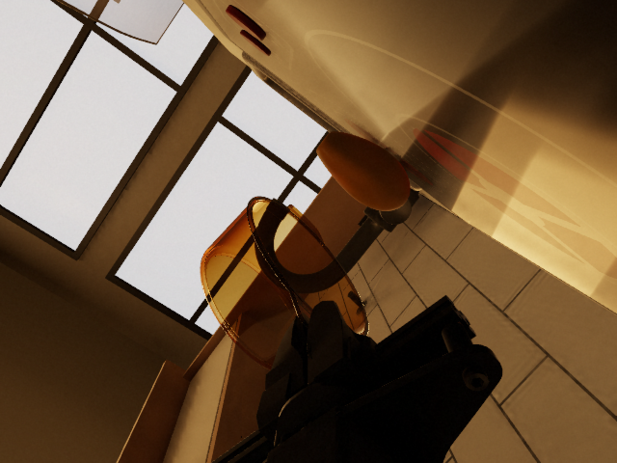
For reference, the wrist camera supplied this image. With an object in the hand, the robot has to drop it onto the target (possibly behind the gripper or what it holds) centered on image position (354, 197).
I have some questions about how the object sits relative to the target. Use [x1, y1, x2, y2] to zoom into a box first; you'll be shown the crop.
[220, 160, 470, 410]
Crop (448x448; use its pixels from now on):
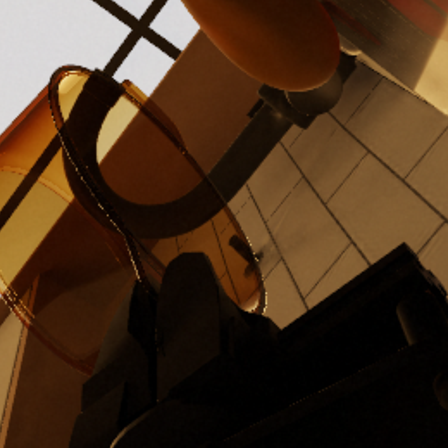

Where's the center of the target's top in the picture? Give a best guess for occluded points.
(240, 67)

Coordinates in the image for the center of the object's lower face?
(165, 185)

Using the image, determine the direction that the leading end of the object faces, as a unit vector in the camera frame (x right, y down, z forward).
[0.74, -0.62, -0.26]

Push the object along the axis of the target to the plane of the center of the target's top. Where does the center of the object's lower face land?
(250, 74)

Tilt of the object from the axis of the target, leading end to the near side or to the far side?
Near side

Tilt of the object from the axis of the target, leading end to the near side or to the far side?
Near side

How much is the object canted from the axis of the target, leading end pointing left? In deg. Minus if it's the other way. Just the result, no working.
-13

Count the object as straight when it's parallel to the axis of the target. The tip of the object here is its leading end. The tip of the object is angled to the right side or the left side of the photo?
It is angled to the right side.

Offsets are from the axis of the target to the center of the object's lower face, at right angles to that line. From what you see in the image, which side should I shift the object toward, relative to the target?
The left

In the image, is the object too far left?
No
